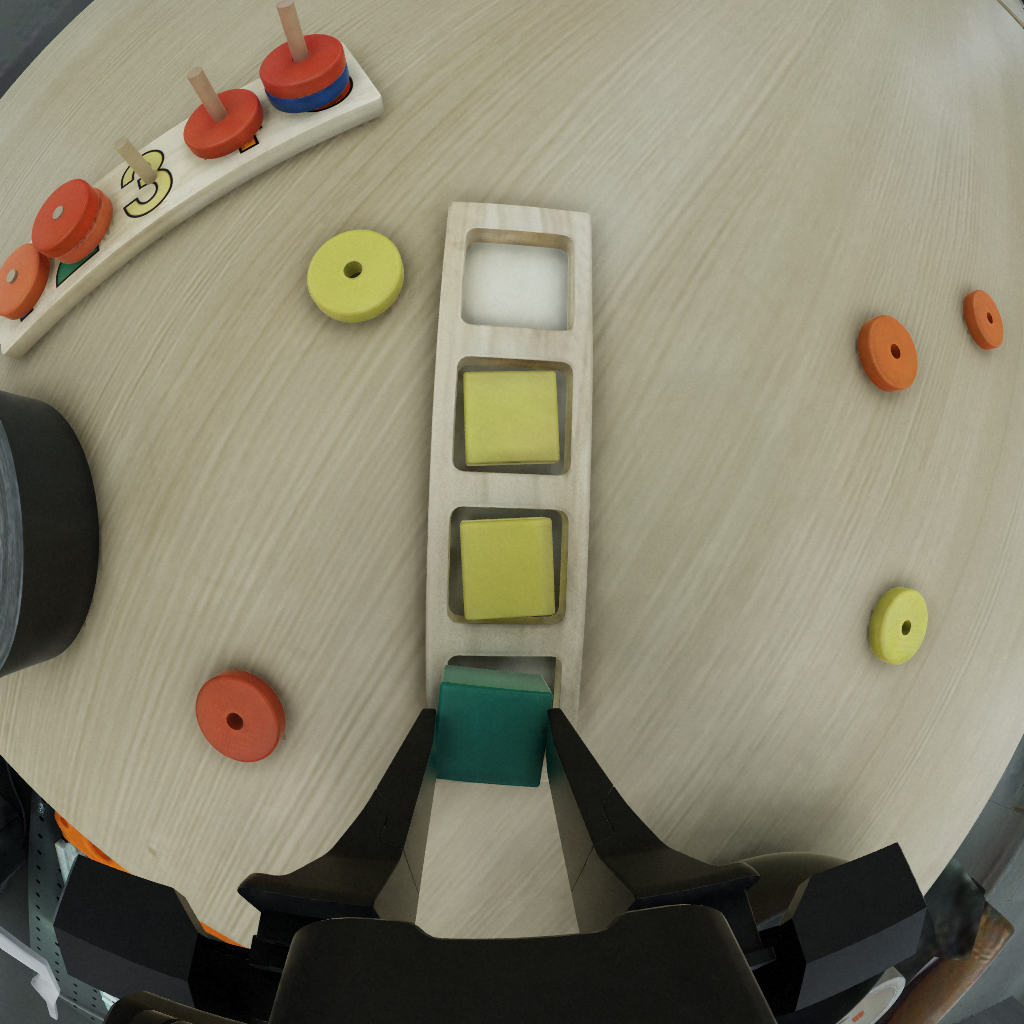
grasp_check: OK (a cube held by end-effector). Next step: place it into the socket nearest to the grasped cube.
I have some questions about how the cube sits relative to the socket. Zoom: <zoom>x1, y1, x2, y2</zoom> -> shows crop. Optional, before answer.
<zoom>330, 600, 570, 840</zoom>
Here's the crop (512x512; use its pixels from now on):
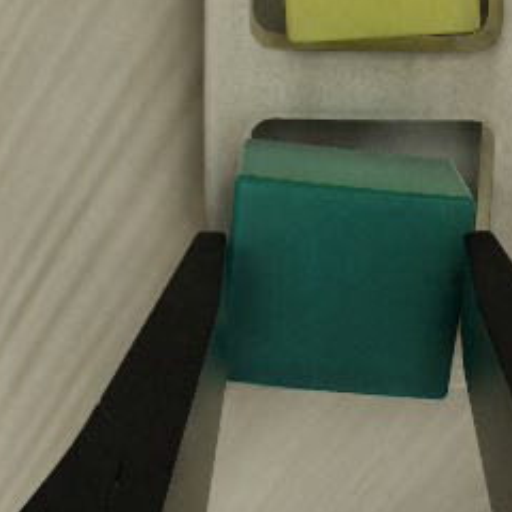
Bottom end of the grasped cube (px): [337, 241]
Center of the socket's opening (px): [369, 232]
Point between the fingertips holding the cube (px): [335, 254]
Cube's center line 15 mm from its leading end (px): [341, 272]
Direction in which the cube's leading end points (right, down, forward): [-0.08, 0.07, 0.99]
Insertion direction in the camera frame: [-0.09, -0.02, 1.00]
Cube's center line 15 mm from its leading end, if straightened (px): [342, 280]
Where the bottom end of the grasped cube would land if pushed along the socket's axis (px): [337, 234]
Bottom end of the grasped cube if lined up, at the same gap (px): [370, 238]

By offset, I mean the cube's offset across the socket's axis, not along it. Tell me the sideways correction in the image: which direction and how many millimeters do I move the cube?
Right, 5.3 mm

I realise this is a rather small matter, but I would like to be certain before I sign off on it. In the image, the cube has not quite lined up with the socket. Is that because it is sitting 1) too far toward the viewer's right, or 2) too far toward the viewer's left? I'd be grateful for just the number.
2

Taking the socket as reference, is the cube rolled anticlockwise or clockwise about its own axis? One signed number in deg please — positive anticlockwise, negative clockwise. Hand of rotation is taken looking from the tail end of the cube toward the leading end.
-5

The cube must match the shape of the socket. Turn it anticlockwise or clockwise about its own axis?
Anticlockwise

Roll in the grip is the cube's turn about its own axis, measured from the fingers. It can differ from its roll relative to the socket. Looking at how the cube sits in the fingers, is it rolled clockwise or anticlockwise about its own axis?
Clockwise

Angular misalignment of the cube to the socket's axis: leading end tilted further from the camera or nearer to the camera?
Further
